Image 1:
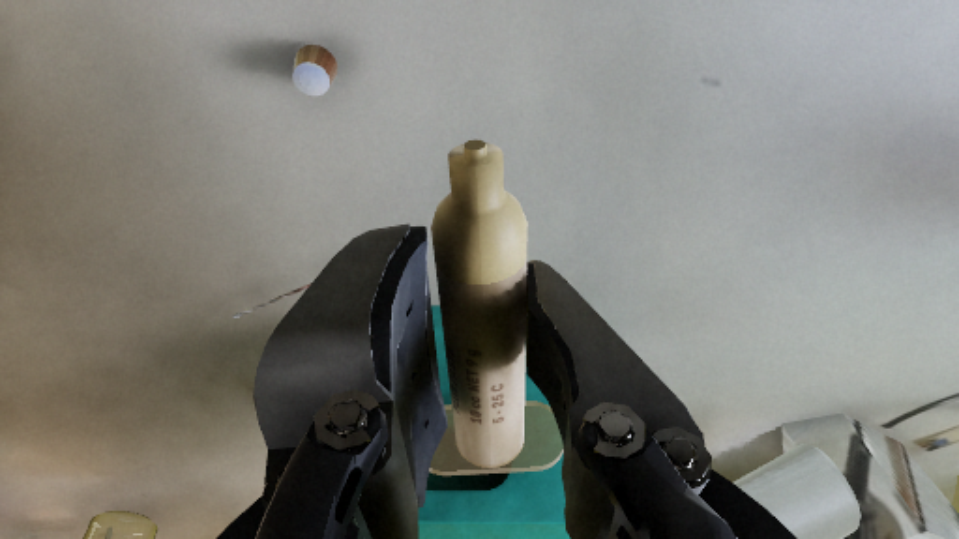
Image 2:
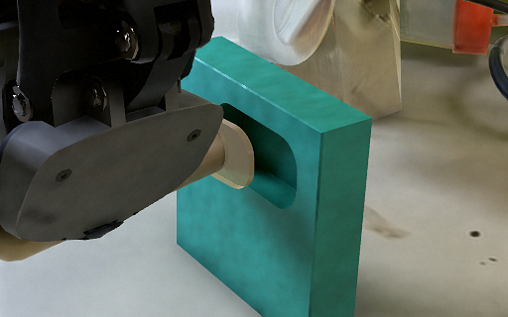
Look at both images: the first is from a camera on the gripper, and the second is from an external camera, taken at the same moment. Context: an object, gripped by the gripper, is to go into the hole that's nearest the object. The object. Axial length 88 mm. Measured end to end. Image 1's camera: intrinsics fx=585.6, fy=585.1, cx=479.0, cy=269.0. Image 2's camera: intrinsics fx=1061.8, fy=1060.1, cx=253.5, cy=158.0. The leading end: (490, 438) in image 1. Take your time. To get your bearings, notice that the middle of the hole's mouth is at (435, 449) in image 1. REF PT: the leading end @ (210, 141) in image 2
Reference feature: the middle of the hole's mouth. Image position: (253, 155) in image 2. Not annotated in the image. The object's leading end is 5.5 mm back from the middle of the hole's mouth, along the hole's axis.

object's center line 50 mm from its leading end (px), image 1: (483, 304)
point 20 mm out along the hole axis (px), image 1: (437, 407)
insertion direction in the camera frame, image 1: [-0.08, 0.73, 0.68]
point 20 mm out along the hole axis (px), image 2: (196, 171)
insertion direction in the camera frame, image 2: [0.81, -0.24, 0.53]
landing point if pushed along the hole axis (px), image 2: (225, 137)
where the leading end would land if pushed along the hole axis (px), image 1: (488, 449)
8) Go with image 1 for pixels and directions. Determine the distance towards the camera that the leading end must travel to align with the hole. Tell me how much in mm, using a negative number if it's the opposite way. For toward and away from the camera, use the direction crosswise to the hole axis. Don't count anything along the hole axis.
2
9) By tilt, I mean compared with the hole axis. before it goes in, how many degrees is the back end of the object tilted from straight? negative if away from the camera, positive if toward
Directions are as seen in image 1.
-2°
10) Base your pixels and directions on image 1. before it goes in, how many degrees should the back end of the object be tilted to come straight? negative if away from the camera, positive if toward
+2°
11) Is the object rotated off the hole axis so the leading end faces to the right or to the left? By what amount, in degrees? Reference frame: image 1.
right, 7 deg
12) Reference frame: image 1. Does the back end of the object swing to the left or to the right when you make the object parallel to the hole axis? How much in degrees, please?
right, 7 deg
